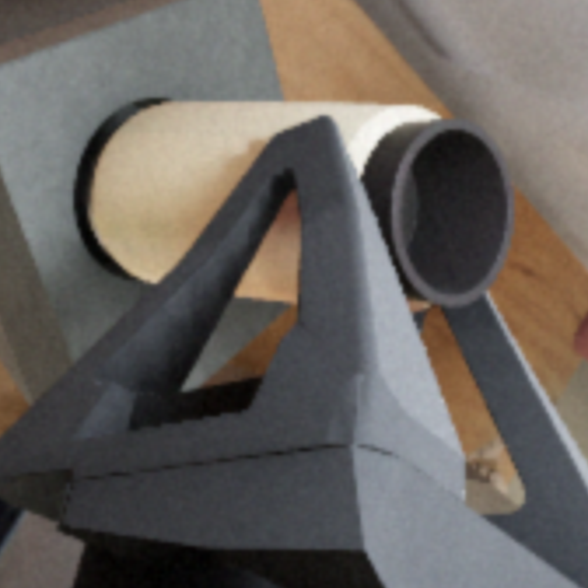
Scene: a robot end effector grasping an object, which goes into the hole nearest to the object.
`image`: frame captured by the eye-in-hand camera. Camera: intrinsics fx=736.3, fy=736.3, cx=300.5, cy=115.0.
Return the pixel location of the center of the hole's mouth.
(154, 189)
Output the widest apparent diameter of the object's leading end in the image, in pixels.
171
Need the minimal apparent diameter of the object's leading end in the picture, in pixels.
151
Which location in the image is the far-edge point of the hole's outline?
(220, 199)
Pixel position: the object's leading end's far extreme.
(238, 202)
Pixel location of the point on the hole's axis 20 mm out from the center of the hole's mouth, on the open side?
(196, 195)
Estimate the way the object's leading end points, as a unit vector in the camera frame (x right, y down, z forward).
[-0.62, 0.05, 0.78]
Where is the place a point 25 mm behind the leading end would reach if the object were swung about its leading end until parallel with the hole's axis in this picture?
(223, 200)
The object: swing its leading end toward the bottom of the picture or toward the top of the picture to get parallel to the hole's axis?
Up
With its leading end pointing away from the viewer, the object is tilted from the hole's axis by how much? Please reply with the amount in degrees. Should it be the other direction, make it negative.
11
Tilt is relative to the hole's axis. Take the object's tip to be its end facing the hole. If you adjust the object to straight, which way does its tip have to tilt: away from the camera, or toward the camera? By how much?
Toward the camera, 11 degrees
